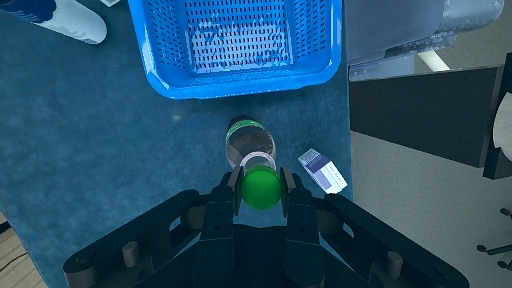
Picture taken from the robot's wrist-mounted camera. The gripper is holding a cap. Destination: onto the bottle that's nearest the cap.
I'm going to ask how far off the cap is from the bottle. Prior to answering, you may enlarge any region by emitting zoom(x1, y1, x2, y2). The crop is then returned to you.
zoom(220, 110, 320, 210)
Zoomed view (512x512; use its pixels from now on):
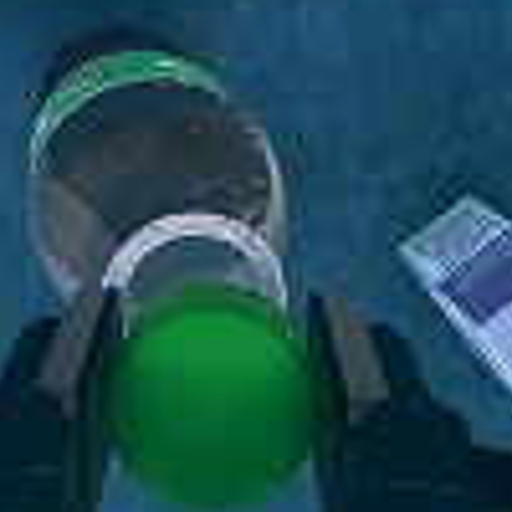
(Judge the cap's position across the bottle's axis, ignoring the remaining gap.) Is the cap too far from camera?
Yes
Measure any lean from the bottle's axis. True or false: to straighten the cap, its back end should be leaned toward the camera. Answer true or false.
false
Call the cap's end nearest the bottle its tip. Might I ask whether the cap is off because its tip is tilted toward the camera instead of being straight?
No
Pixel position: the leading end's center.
[212, 378]
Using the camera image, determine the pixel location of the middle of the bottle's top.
[207, 342]
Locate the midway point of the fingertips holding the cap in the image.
[213, 363]
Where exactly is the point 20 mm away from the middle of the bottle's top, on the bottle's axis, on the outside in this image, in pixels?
[229, 401]
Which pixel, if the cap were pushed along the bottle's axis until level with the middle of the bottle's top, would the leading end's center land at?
[205, 359]
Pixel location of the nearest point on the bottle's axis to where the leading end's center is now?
[214, 361]
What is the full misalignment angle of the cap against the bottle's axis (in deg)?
14.8 degrees
